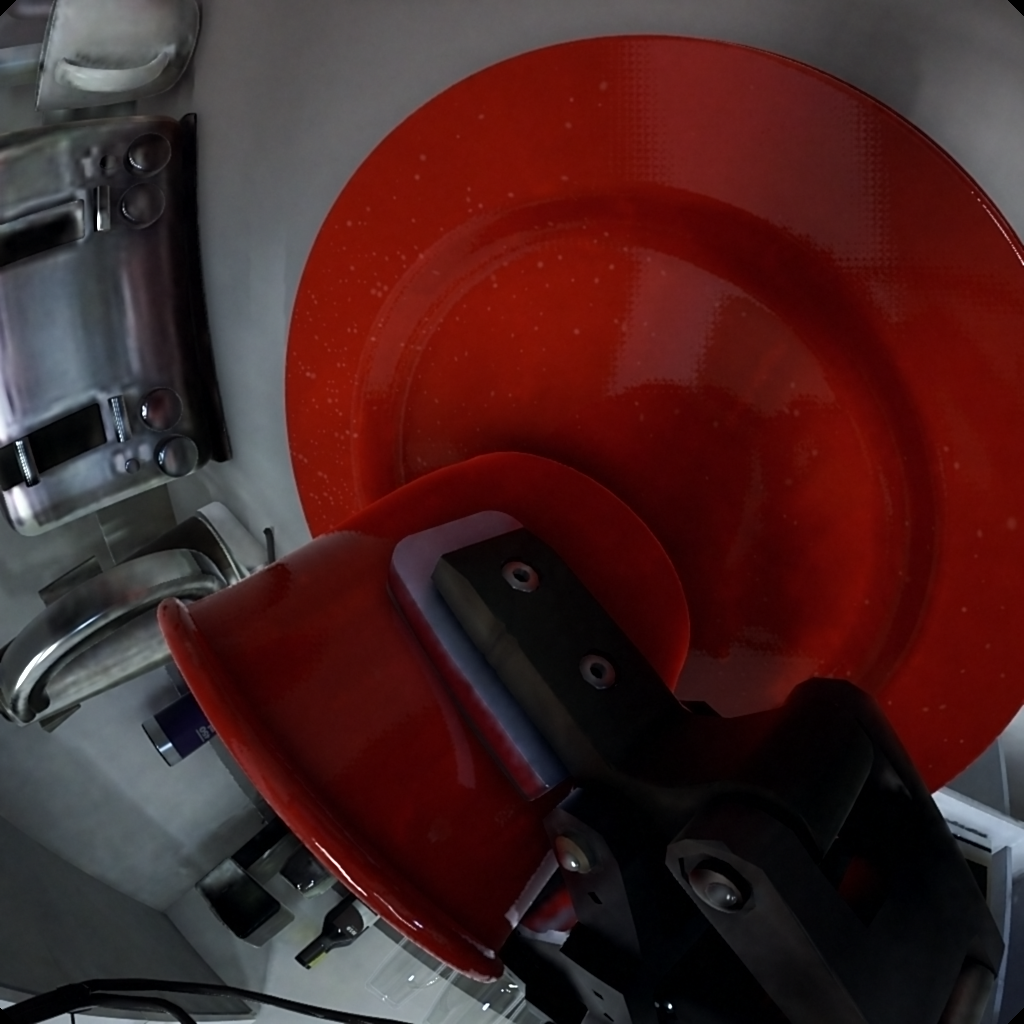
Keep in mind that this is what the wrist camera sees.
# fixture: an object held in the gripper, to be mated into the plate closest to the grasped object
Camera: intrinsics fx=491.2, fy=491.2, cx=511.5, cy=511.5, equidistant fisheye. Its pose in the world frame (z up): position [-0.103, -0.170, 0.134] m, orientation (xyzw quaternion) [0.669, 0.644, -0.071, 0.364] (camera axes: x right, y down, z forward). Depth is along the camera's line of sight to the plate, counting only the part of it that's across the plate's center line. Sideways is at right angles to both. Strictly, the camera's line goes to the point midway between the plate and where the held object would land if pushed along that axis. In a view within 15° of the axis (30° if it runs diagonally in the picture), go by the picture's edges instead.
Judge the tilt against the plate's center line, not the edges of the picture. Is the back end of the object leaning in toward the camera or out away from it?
away
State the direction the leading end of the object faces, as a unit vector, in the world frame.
[-0.06, 0.07, -1.00]
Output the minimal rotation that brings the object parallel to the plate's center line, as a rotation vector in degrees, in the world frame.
[-4, -3, 0]
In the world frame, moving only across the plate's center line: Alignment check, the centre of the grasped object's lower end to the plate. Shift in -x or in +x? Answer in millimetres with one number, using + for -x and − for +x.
0
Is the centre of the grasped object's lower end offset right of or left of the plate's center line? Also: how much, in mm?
0 mm
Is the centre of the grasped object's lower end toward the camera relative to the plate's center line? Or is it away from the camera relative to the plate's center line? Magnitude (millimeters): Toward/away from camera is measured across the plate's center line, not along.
Away, 1 mm
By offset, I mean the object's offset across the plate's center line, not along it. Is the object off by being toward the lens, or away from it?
Away from the lens, 1 mm.
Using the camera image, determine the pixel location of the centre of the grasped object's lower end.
(550, 587)
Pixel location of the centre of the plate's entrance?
(563, 575)
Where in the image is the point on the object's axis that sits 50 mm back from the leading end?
(412, 714)
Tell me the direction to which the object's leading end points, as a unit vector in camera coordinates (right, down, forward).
[0.61, -0.44, 0.66]
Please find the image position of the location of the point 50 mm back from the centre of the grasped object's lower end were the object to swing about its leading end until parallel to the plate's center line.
(419, 711)
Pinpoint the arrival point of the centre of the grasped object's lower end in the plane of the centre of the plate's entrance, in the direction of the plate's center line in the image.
(562, 576)
